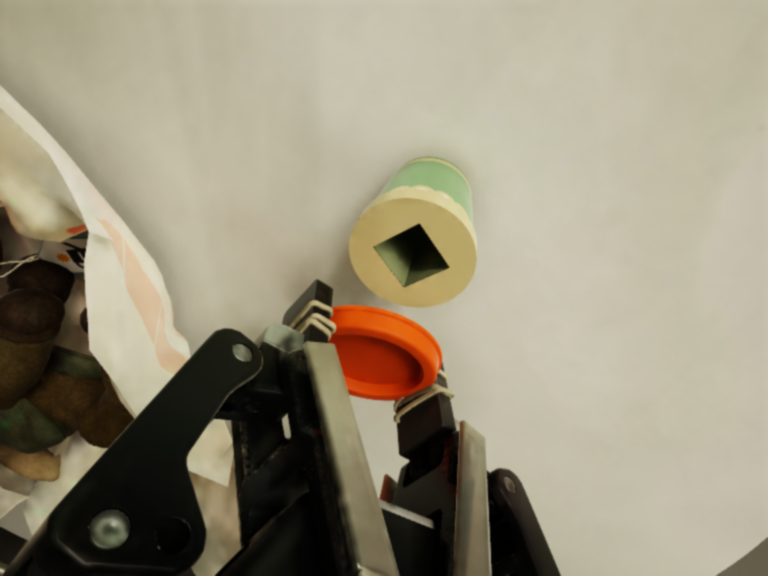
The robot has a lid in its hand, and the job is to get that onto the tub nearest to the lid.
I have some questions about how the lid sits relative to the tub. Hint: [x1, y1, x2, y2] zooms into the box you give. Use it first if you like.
[210, 140, 510, 440]
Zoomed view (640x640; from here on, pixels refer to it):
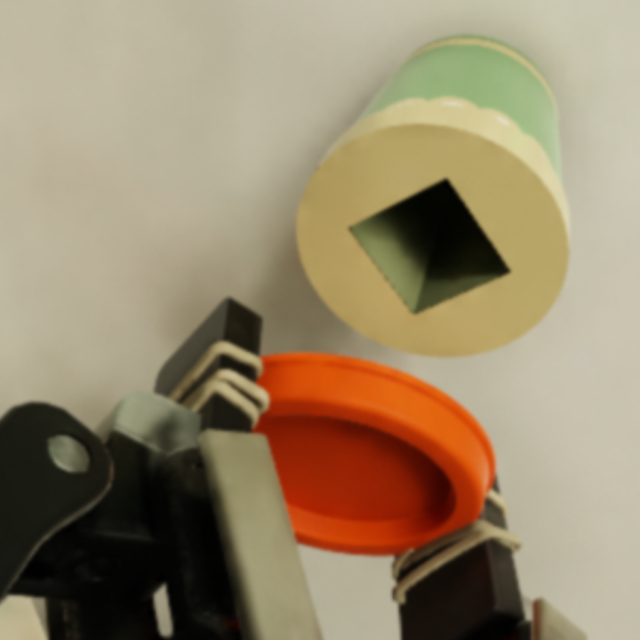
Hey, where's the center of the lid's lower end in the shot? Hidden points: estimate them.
(342,447)
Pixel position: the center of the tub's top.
(429,249)
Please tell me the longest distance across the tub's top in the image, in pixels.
277 px
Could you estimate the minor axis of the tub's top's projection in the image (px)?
229 px
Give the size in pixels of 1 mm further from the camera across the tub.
4.9
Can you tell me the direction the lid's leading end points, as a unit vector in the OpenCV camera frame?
[0.17, -0.76, 0.63]
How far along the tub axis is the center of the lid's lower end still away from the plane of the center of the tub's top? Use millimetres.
22 mm
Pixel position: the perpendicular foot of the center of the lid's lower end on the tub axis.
(405,329)
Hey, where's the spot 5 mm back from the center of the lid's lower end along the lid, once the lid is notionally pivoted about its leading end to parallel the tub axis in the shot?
(335,468)
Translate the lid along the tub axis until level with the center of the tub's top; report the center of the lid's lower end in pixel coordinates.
(370,364)
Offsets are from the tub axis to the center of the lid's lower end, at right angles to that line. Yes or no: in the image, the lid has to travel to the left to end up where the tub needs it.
No
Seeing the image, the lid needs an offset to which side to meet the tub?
The right
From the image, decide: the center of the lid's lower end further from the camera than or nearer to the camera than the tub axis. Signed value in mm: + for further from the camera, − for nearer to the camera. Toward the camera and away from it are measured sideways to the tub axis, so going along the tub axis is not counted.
29
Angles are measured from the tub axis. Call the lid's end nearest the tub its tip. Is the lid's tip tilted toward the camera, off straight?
Yes.
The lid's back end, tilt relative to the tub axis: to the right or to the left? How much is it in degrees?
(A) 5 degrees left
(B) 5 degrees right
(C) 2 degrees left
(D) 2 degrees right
B
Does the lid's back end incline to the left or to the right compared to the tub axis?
right
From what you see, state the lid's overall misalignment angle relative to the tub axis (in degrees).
13 degrees
